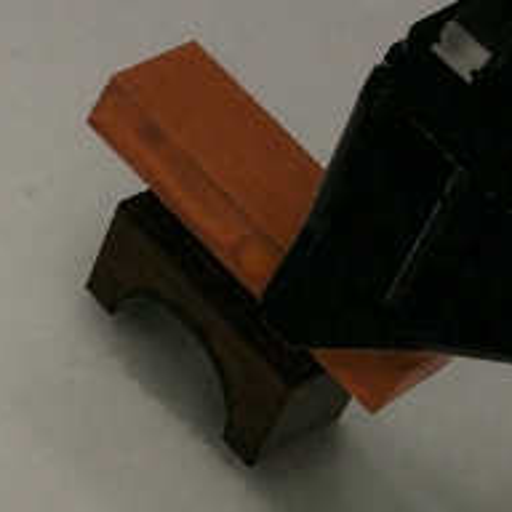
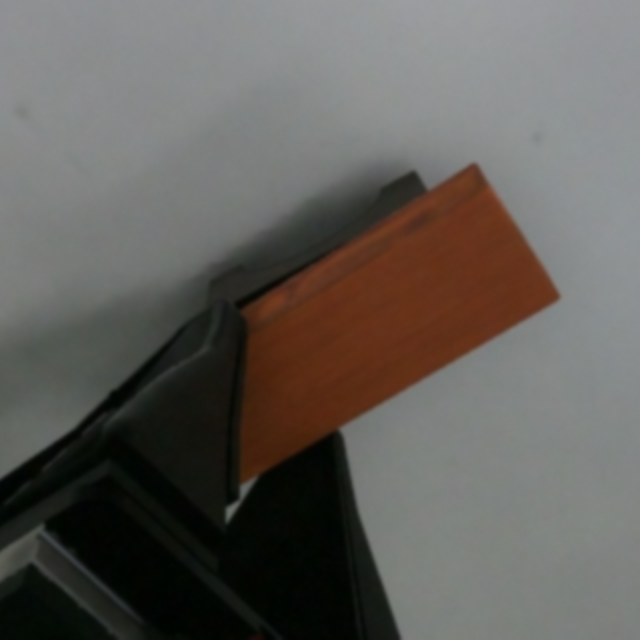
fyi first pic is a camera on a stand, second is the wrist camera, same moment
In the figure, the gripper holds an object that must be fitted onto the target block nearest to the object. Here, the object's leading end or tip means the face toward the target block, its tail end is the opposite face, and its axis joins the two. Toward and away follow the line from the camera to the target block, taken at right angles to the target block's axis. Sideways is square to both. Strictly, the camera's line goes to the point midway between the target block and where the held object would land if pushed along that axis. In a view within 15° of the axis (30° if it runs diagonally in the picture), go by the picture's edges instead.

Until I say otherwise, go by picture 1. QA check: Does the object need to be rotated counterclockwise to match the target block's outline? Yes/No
No

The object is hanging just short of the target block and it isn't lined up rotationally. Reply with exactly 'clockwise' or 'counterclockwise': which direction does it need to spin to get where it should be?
clockwise

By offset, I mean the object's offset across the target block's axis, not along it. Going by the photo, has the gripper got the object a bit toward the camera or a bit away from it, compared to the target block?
A bit toward the camera, 4.2 mm.

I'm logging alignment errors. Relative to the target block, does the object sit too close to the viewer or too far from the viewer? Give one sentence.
It sits too close to the viewer.

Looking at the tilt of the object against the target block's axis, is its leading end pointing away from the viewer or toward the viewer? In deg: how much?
Toward, 5°

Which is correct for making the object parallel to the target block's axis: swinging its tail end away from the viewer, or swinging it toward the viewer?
Toward

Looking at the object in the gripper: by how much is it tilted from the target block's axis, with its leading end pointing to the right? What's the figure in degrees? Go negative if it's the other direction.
-8

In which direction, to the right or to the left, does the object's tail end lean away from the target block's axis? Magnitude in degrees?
Right, 8°

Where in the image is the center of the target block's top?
[251, 269]

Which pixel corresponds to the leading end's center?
[264, 244]

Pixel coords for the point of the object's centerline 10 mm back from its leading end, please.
[286, 213]

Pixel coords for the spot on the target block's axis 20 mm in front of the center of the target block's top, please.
[281, 206]

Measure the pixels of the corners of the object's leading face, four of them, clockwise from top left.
[83, 122], [166, 85], [445, 367], [370, 417]

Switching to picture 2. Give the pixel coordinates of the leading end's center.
[331, 324]

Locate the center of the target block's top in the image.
[345, 313]

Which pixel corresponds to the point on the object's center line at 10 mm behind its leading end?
[334, 349]

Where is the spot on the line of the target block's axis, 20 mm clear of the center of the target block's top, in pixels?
[351, 347]

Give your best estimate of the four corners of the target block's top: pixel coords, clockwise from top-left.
[197, 320], [432, 194], [491, 306], [263, 424]

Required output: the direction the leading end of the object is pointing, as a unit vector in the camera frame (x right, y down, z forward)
[-0.04, -0.46, 0.89]

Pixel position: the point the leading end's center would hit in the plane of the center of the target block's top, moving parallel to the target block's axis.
[328, 305]

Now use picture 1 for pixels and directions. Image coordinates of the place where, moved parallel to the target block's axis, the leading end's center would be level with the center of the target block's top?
[246, 282]
